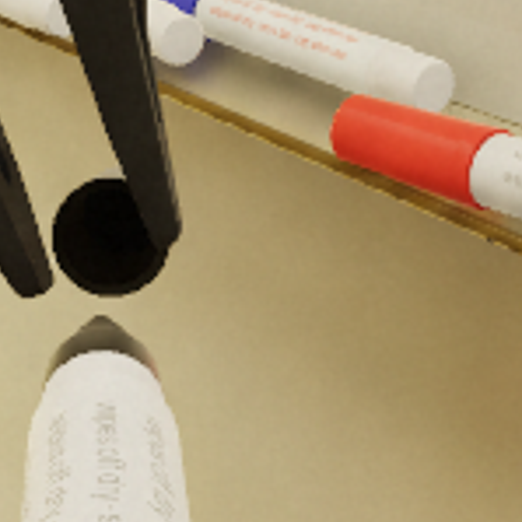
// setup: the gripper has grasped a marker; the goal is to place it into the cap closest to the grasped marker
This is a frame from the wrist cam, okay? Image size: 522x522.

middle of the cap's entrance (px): (110, 237)
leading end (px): (100, 323)
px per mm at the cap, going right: 6.8
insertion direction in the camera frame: [0.08, -0.07, 0.99]
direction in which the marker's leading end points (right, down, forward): [0.00, -0.26, 0.97]

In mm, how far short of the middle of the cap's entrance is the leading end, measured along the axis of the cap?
Hard to tell from nearly end-on: roughly 25 to 50 mm. A look from the side would help.
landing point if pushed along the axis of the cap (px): (116, 284)

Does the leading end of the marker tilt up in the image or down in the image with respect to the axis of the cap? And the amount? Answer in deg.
11° up

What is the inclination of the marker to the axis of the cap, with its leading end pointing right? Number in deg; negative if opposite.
-4

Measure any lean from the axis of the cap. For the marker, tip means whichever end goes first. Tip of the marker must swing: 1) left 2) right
2

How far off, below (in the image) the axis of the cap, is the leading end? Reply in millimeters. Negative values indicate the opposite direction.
6.9

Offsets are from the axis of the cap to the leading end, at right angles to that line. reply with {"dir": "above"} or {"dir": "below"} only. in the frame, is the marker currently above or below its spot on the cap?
{"dir": "below"}
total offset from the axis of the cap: 6.9 mm
